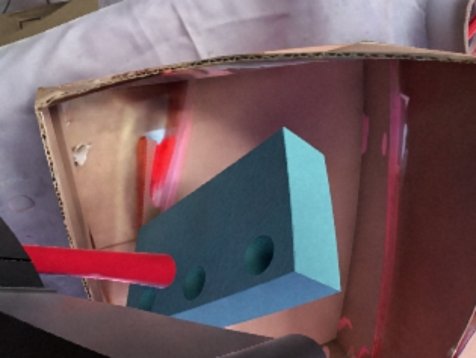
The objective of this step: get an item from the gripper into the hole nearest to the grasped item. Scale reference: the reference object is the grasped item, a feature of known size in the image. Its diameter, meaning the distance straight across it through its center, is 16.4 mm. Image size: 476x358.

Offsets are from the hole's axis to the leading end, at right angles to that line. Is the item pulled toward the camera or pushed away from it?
pulled
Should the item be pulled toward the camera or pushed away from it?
pushed
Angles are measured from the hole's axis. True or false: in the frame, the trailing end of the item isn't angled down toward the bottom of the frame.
False
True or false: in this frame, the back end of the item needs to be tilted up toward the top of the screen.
True
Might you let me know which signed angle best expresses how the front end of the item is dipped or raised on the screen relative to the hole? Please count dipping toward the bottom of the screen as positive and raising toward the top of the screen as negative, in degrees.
-12°
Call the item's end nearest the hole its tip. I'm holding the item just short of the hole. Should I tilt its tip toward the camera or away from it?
Toward the camera.
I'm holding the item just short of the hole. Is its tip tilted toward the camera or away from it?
Away from the camera.
